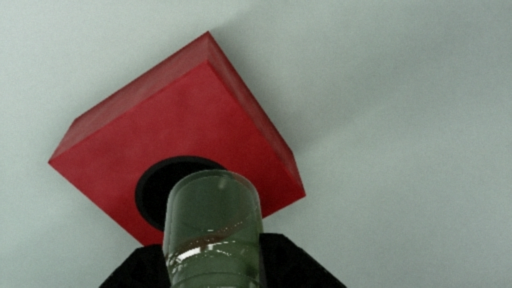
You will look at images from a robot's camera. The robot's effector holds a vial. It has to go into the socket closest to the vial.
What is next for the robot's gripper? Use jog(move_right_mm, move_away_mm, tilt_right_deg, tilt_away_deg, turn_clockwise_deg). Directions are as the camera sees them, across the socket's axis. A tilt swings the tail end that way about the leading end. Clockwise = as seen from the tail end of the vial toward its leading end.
jog(-6.2, 2.6, -1, -7, 0)
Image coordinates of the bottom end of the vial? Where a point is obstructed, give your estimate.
[214, 201]
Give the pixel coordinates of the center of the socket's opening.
[188, 199]
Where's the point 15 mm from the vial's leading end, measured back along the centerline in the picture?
[215, 254]
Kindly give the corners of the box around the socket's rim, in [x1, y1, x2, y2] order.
[141, 161, 233, 232]
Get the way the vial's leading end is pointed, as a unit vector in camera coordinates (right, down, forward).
[-0.10, -0.62, 0.78]
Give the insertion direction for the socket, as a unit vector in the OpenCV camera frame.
[-0.09, -0.53, 0.85]
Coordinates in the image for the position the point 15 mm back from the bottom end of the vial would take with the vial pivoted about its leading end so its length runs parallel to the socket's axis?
[214, 248]
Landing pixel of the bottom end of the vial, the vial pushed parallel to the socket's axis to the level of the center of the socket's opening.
[214, 191]
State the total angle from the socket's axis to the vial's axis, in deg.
7
